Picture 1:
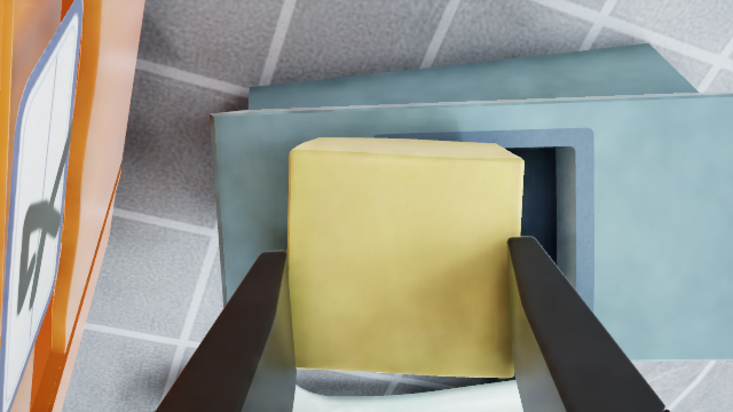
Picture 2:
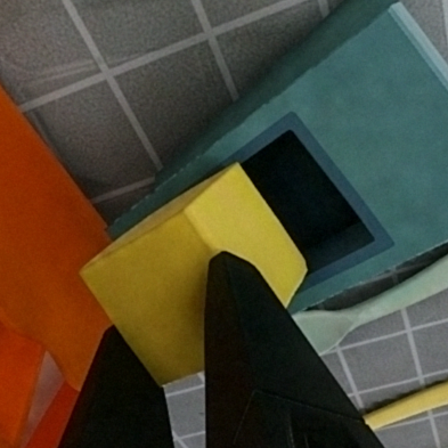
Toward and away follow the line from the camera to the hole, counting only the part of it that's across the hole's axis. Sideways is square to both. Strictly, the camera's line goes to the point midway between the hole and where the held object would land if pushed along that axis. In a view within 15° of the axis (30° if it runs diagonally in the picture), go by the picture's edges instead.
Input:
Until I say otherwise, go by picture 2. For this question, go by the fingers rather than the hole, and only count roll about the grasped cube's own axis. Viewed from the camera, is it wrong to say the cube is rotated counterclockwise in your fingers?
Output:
Yes
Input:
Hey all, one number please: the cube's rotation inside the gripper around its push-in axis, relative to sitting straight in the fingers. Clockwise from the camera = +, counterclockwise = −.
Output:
6°
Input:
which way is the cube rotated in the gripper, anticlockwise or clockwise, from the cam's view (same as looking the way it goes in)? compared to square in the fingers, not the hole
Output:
clockwise
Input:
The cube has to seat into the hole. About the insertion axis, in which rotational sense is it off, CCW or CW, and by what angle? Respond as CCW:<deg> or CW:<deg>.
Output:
CW:4
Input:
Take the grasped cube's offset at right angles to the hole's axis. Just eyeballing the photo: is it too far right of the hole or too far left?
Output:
It's too far left.
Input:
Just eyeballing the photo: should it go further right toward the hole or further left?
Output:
It should go further right.
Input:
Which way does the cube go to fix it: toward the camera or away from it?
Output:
Toward the camera, 14.0 mm.
